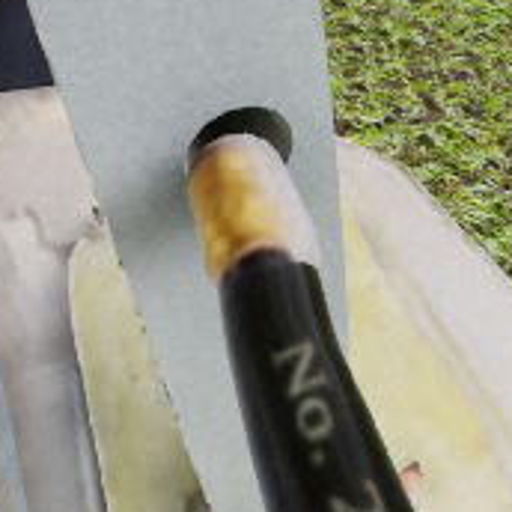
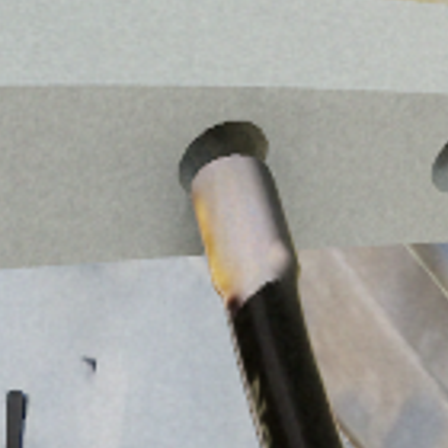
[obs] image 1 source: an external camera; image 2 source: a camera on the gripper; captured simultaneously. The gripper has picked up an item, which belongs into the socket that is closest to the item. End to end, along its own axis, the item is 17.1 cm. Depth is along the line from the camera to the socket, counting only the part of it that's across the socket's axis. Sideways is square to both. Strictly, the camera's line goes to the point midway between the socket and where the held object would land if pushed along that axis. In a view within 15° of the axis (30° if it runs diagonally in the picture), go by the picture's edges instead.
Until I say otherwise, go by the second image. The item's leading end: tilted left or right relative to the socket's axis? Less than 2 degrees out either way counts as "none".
Right

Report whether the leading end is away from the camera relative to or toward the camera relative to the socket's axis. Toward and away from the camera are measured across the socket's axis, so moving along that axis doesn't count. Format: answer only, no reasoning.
Away

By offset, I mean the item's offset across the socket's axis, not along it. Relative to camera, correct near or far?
Near
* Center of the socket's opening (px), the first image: [239, 156]
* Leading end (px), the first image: [233, 176]
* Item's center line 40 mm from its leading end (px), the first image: [334, 422]
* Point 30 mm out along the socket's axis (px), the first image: [350, 335]
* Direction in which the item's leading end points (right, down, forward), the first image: [-0.08, -0.42, 0.91]
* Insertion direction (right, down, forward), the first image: [-0.24, -0.53, 0.82]
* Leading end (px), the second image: [230, 181]
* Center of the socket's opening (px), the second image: [223, 161]
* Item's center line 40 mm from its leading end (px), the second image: [302, 406]
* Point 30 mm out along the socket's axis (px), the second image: [320, 300]
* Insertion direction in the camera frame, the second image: [-0.45, -0.71, 0.54]
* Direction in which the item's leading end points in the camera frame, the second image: [-0.25, -0.80, 0.55]
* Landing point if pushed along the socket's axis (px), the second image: [223, 171]
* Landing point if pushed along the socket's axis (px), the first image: [226, 165]

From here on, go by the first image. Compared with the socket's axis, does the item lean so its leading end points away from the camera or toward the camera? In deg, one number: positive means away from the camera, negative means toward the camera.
12

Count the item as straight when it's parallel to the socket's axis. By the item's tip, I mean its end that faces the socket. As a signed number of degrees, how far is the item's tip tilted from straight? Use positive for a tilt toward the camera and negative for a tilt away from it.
-12°
